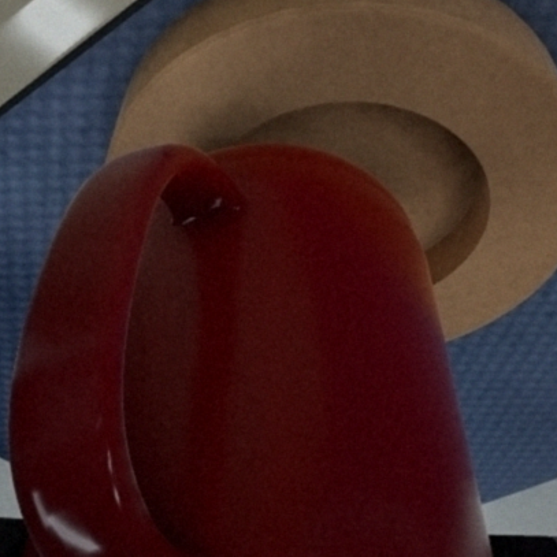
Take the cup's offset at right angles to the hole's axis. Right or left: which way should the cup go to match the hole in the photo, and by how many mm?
Right, 16.9 mm

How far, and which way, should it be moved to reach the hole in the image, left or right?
16.9 mm right

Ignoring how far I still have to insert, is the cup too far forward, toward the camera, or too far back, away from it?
It's too far forward.

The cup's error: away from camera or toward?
Toward the camera.

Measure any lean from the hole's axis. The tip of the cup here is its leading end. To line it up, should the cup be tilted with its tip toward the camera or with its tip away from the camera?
Tilt it 2° with its tip toward the camera.
